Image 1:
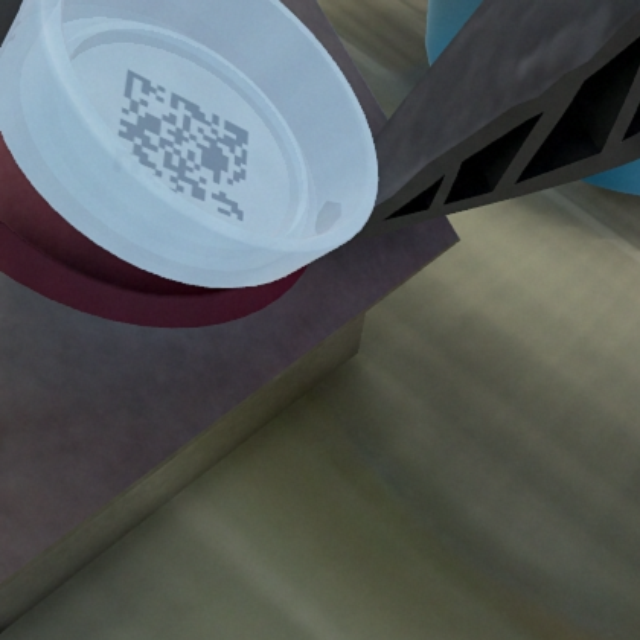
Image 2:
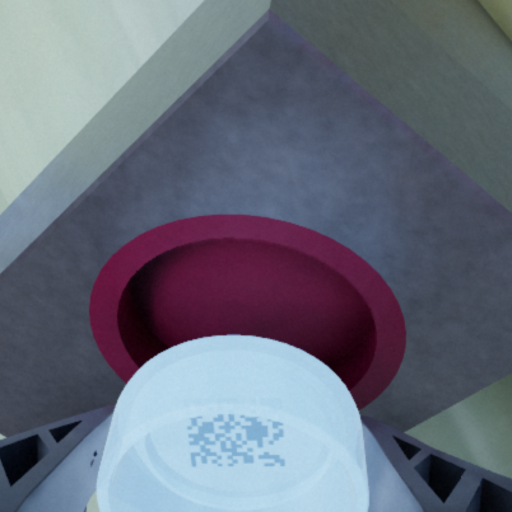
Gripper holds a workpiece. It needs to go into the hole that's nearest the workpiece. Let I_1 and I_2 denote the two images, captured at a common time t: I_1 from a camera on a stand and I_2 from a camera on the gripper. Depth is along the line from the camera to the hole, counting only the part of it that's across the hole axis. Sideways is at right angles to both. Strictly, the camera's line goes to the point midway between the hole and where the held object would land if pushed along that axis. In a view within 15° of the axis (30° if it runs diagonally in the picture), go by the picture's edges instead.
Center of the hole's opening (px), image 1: x=153, y=153
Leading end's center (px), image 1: x=184, y=153
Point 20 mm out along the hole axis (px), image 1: x=225, y=80
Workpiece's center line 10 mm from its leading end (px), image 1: x=233, y=111
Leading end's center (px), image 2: x=238, y=423
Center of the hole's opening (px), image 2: x=245, y=335
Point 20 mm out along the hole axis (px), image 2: x=225, y=461
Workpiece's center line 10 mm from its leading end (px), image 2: x=233, y=486
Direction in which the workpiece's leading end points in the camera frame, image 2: [0.02, -0.48, 0.88]
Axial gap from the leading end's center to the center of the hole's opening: 11.0 mm
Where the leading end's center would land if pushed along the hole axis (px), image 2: x=247, y=358
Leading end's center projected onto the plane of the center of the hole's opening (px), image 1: x=147, y=187
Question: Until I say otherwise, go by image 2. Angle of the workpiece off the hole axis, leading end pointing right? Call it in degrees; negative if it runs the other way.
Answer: -3.3
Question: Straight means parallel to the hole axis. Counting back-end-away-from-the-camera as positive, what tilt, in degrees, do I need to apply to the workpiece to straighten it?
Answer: 7.4 degrees
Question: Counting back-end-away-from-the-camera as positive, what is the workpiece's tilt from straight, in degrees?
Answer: -7.4 degrees
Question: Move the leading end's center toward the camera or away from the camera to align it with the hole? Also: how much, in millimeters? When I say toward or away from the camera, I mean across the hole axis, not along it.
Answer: 4.7 mm toward
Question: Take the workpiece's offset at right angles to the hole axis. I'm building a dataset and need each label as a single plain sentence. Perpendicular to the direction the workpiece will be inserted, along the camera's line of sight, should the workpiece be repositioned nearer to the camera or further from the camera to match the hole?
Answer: It should be repositioned nearer to the camera.
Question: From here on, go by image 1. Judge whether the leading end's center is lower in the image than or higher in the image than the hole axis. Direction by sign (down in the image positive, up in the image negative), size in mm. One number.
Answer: 2.1
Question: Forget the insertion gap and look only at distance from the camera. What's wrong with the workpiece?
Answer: Too close to the camera.
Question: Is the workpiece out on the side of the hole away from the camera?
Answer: No
